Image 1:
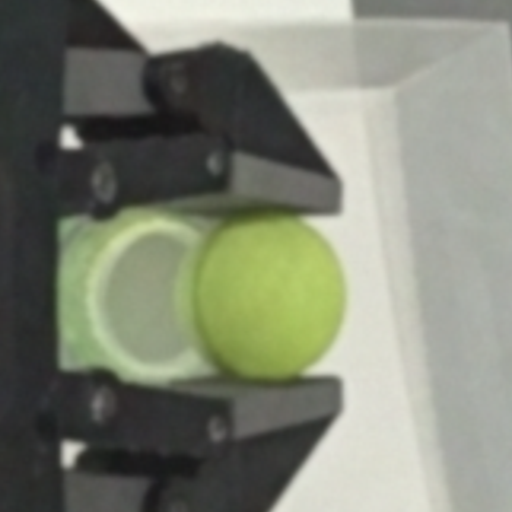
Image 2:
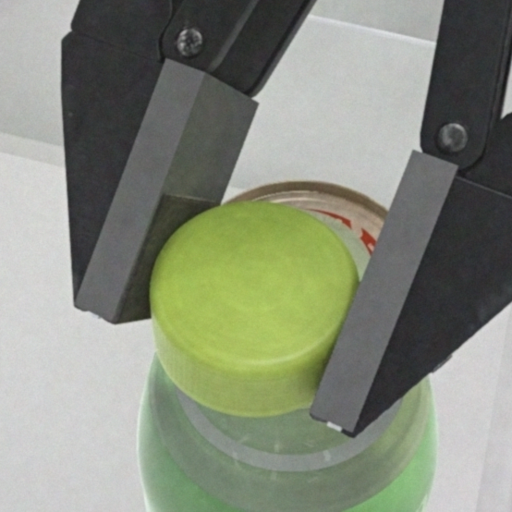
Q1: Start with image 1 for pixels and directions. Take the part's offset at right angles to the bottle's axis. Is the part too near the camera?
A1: No

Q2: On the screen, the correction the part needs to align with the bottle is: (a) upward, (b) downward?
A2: (b) downward

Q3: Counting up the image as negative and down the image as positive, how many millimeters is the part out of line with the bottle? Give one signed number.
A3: -1 mm
